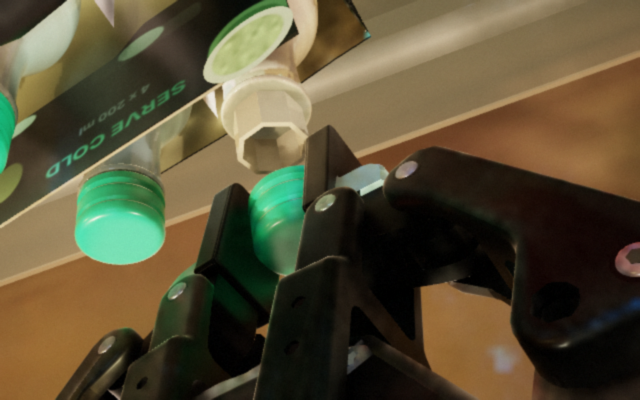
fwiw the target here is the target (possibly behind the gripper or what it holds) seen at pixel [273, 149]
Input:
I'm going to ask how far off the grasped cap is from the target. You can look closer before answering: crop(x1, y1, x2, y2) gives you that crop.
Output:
crop(200, 60, 400, 260)
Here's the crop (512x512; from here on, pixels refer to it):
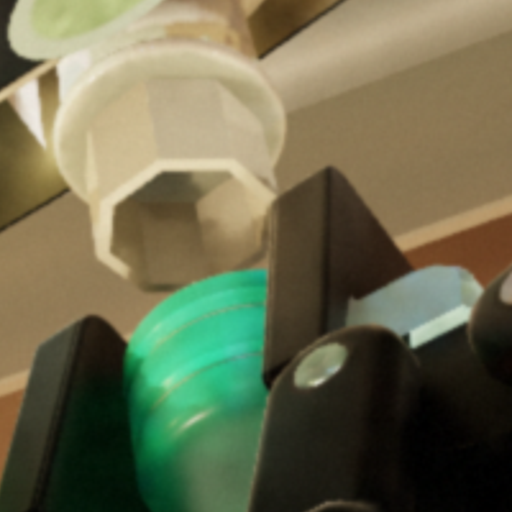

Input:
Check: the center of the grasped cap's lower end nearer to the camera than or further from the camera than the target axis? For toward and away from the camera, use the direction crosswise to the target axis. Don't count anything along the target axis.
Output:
Further

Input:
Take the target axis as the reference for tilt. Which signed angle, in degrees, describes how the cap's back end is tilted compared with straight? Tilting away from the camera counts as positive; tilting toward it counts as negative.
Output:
-3°

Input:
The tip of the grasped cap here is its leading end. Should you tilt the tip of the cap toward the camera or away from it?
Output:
toward
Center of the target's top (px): [188, 228]
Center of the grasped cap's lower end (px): [244, 359]
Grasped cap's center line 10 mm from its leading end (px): [259, 429]
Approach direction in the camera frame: [-0.18, -0.73, 0.66]
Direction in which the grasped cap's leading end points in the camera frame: [-0.17, -0.70, 0.69]
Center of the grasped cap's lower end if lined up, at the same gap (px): [206, 322]
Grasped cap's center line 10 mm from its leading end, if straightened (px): [260, 432]
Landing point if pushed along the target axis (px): [225, 265]
